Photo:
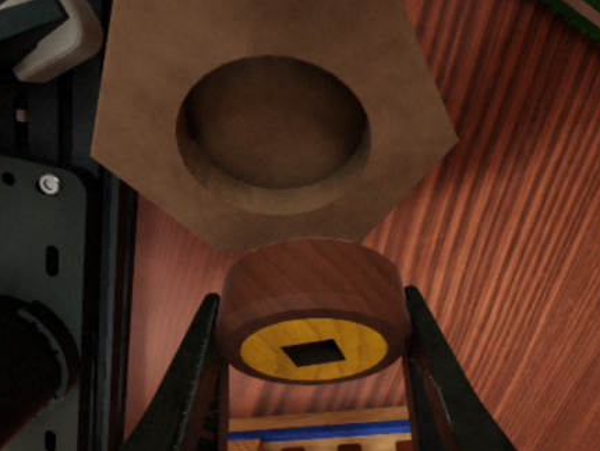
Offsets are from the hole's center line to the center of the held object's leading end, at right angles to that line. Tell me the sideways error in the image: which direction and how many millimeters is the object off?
Right, 10.6 mm
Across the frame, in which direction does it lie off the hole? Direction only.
right
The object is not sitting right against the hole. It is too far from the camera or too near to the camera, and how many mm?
Too far from the camera, by 31.3 mm.
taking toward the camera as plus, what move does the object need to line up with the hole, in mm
+31.3 mm
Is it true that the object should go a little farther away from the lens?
No
